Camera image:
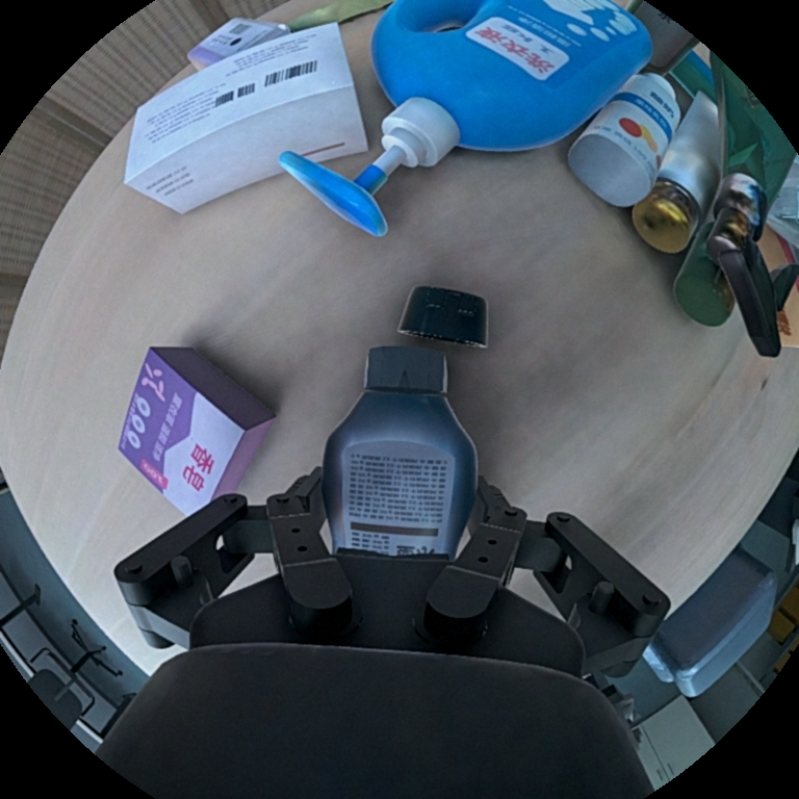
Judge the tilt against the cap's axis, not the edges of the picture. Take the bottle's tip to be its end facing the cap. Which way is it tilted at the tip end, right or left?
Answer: left
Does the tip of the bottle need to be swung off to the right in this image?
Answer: Yes.
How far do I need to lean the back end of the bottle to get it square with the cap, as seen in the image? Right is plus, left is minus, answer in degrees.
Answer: -7°
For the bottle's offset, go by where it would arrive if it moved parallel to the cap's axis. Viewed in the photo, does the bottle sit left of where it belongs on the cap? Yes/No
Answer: Yes
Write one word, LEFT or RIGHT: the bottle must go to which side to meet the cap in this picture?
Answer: RIGHT
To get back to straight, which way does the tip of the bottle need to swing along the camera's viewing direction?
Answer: Toward the camera
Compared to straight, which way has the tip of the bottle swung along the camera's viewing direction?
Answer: Away from the camera
